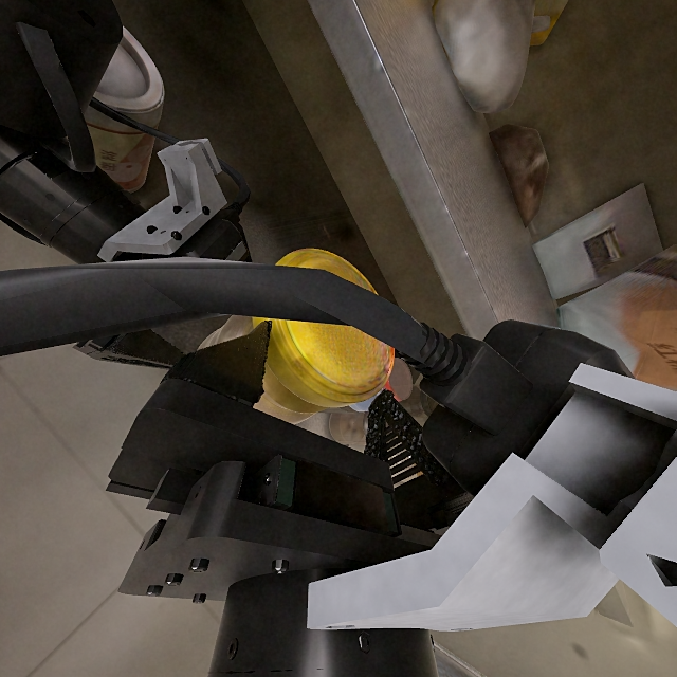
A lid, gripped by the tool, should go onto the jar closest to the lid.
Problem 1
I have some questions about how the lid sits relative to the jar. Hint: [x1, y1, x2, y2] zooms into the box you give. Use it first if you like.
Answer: [170, 220, 410, 460]
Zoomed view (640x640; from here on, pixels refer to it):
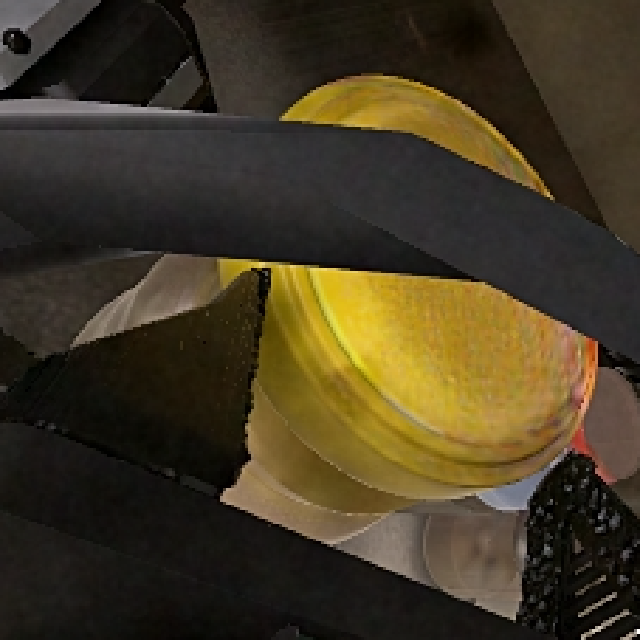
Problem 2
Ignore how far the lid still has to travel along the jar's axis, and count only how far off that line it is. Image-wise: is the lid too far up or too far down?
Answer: Too far up
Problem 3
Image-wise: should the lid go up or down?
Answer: Down
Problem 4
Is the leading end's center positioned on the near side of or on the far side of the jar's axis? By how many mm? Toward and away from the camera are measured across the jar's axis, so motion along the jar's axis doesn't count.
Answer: 5.4 mm to the near side
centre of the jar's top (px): [374, 342]
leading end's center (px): [418, 290]
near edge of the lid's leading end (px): [239, 356]
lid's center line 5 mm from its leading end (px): [429, 284]
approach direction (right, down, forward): [-0.66, 0.24, 0.71]
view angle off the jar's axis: 38°
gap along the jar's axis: 35.0 mm
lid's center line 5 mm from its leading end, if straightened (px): [429, 285]
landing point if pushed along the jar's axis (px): [351, 319]
